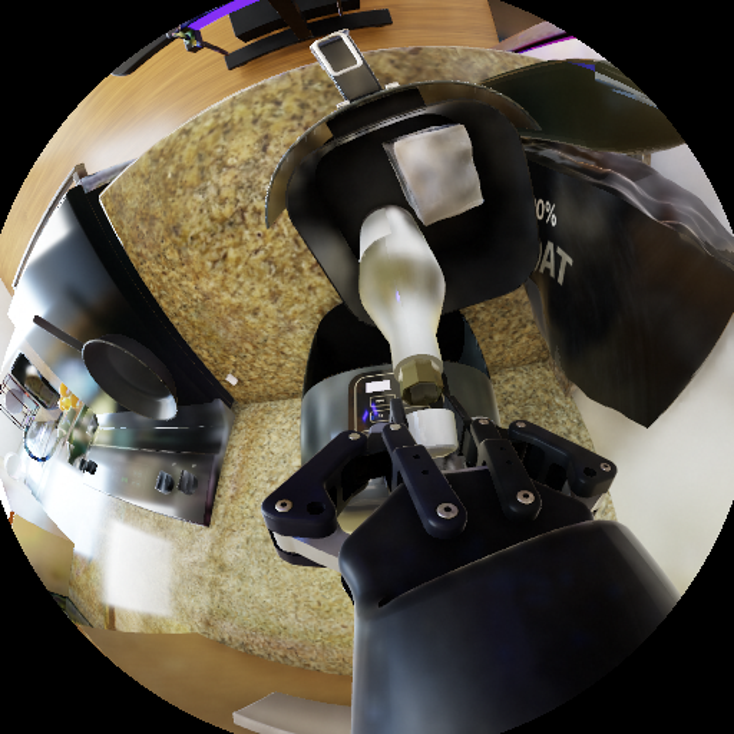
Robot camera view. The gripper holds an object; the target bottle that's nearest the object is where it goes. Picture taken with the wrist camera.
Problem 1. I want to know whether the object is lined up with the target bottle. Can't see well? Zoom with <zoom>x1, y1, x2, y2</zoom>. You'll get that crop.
<zoom>340, 330, 490, 480</zoom>
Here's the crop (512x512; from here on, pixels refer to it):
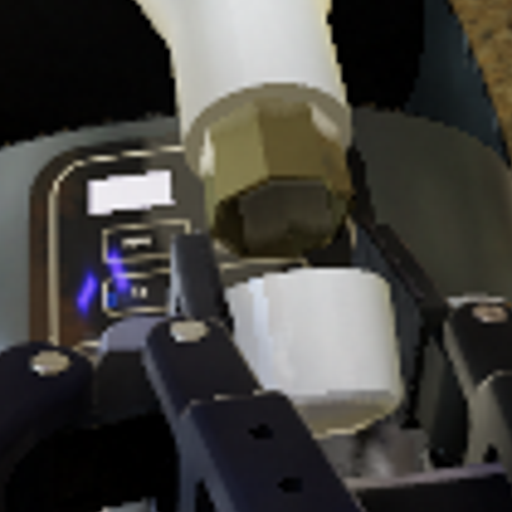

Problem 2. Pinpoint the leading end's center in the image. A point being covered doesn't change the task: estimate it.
[298, 303]

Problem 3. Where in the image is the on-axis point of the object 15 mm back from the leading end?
[308, 389]

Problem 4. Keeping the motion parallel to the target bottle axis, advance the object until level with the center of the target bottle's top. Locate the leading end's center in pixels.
[288, 243]

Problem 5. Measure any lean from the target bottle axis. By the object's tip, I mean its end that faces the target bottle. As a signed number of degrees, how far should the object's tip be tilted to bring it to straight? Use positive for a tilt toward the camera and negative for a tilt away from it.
-11.2°

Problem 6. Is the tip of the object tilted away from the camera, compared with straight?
No

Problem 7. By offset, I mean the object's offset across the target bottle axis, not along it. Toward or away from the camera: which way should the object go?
Toward the camera

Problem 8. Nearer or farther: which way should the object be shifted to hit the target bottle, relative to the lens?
Nearer
